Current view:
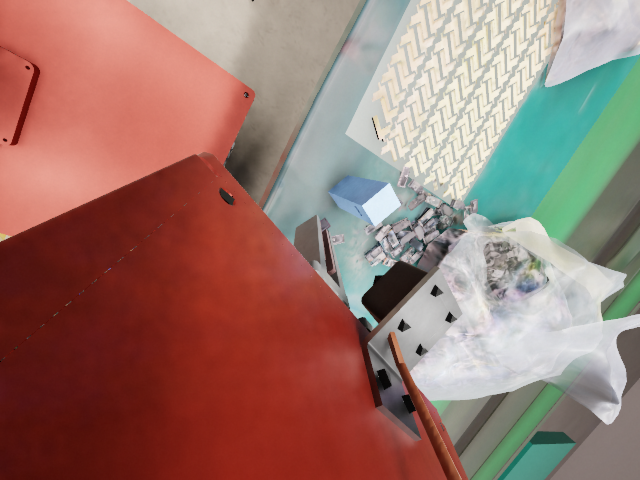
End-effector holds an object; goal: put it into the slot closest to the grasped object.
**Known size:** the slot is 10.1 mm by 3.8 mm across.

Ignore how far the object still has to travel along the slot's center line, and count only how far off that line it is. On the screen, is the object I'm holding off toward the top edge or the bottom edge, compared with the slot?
top
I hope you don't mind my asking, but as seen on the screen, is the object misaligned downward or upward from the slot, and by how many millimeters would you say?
Upward, 8.6 mm
